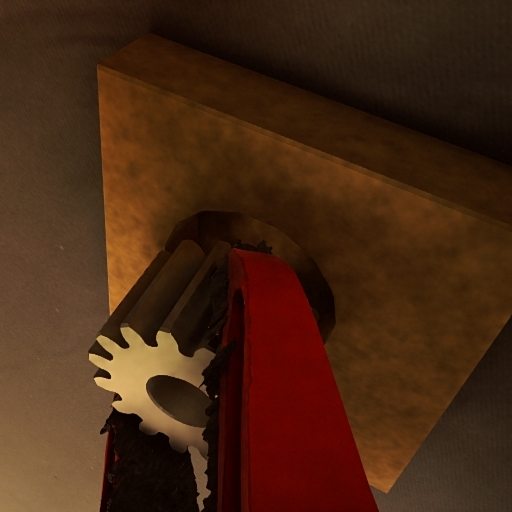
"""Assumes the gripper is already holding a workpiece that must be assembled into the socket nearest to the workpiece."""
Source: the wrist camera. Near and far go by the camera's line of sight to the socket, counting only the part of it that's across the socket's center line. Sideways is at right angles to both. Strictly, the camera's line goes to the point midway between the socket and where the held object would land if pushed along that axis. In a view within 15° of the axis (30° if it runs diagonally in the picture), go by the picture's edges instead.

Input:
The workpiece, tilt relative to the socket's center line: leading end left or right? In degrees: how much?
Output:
Left, 4°

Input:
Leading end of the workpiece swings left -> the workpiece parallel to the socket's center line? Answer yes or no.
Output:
No

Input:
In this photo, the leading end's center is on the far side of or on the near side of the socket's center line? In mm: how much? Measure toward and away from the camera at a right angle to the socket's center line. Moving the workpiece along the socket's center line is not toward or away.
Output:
Far side, 3.5 mm

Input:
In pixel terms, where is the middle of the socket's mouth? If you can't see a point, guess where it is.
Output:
(245, 290)

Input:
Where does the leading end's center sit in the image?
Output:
(232, 312)

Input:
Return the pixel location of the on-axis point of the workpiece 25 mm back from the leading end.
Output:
(182, 401)

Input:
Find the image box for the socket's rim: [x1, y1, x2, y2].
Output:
[164, 211, 335, 359]

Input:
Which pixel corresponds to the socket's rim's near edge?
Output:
(285, 234)

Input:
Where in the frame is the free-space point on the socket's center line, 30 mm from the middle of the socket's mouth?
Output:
(175, 390)

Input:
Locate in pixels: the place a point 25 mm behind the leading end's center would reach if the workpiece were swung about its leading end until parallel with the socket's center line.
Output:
(173, 396)
